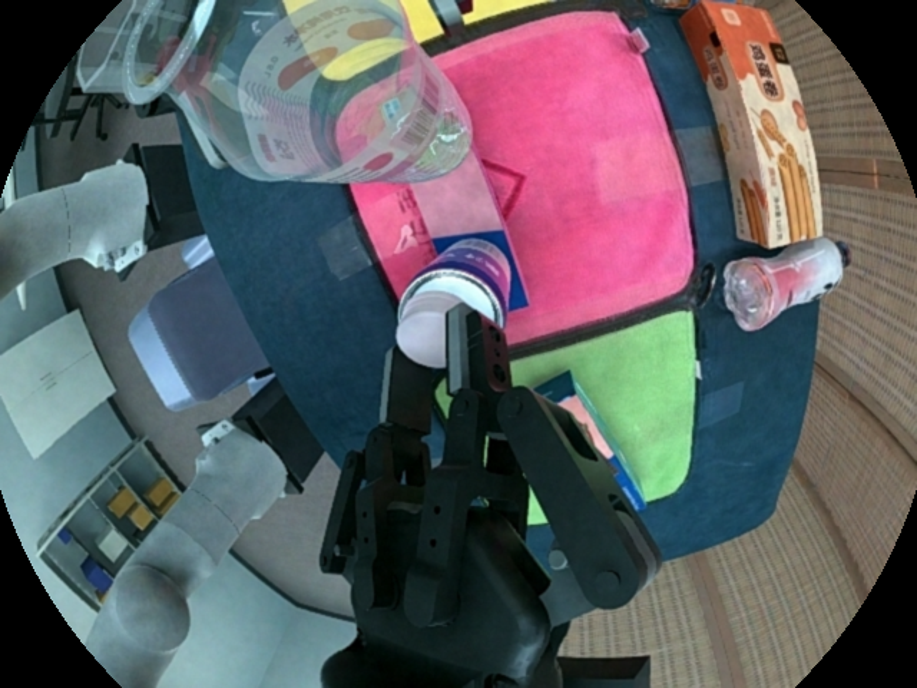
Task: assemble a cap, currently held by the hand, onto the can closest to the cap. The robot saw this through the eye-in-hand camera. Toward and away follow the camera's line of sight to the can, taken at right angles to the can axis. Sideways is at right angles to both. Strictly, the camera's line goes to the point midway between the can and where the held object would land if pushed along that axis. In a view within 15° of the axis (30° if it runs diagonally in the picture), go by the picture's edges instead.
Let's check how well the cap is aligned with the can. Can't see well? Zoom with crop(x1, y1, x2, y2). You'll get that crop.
crop(340, 190, 550, 400)
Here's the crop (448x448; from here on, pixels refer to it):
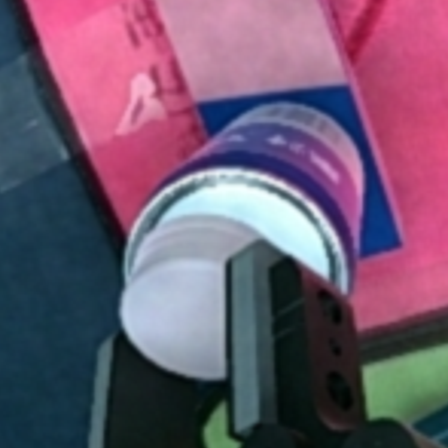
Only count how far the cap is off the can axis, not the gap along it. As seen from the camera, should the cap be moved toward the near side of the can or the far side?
far
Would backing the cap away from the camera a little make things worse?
No
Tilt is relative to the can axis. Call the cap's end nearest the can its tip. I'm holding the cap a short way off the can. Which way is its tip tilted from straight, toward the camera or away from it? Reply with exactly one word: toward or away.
toward
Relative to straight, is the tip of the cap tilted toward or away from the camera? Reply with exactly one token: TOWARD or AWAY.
TOWARD
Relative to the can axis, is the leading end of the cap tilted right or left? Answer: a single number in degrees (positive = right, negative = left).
-11
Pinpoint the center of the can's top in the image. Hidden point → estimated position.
(234, 277)
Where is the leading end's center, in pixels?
(211, 276)
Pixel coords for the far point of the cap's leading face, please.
(181, 323)
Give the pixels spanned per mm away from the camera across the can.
4.1
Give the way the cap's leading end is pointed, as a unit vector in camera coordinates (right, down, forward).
[0.11, -0.70, 0.70]
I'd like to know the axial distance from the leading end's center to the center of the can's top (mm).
11.2
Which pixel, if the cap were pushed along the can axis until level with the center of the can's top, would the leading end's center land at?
(222, 258)
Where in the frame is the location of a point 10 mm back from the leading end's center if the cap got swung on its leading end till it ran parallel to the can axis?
(200, 295)
